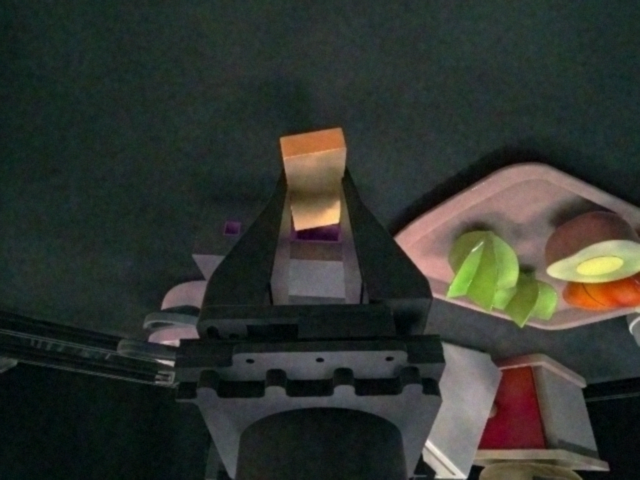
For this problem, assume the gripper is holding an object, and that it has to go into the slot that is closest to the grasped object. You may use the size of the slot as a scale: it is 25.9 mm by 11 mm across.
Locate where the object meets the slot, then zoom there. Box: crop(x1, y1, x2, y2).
crop(210, 30, 480, 300)
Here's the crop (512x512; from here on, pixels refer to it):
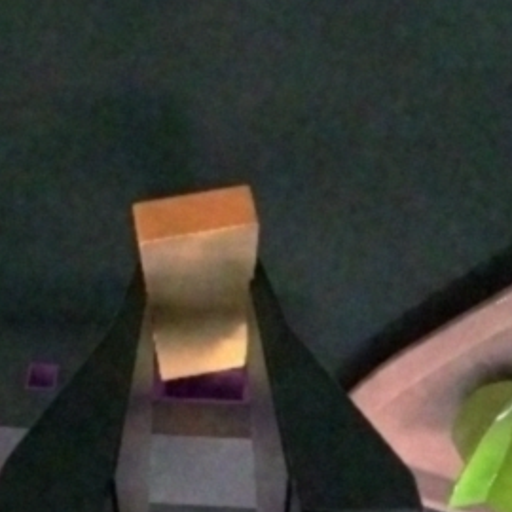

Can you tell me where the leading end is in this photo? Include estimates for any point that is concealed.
x=200, y=358

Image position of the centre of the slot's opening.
x=202, y=383

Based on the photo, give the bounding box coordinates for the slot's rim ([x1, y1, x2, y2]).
[159, 367, 244, 400]

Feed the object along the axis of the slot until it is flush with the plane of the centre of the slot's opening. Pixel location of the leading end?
x=202, y=391

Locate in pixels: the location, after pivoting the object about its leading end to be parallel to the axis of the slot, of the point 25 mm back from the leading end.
x=197, y=305

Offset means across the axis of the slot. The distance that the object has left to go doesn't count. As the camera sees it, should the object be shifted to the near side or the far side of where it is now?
the far side

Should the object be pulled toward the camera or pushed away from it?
pushed

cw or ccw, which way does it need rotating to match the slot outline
cw

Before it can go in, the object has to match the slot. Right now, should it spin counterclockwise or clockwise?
clockwise

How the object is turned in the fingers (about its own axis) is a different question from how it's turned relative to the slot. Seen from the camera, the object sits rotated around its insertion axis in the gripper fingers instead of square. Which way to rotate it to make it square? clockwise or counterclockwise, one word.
clockwise

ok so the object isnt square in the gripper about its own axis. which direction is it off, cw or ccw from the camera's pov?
ccw

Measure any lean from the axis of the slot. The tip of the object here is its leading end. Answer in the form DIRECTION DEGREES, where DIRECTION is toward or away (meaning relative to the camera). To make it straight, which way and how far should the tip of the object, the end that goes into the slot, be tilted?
toward 11
